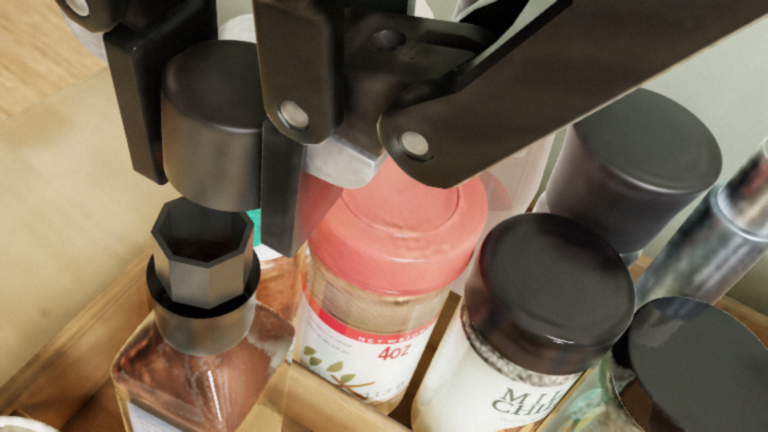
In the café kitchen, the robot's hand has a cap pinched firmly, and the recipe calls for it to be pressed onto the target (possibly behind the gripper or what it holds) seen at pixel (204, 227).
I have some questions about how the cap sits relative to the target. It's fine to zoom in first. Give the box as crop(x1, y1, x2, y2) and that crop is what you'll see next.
crop(50, 40, 310, 300)
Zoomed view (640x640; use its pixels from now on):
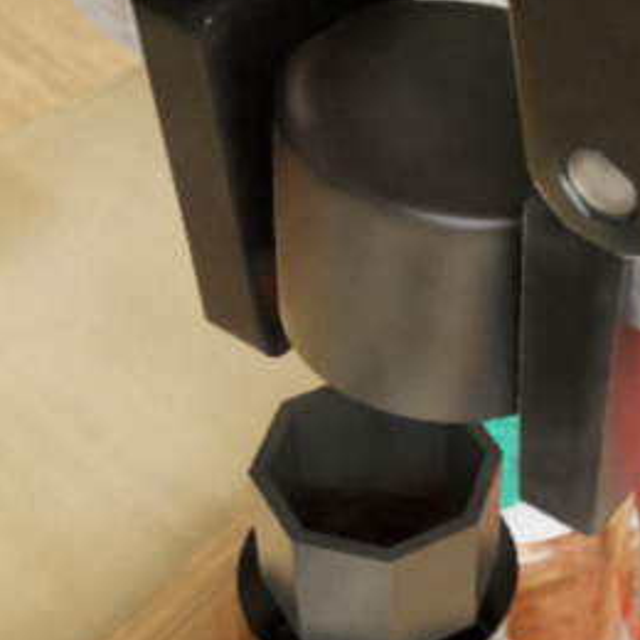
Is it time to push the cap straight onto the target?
Not yet. Tilt the cap's top 3 degrees to the left and 4 degrees nearer to the camera, pivoting on its bottom. Move the cap 6 mm to the left and 1 mm nearer to the camera. Then push it straight on.
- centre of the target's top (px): (379, 462)
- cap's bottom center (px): (448, 305)
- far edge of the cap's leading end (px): (444, 201)
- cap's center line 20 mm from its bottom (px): (467, 100)
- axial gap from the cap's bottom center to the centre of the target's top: 19 mm
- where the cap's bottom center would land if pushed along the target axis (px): (446, 452)
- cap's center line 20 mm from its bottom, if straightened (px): (450, 111)
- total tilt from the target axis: 5 degrees
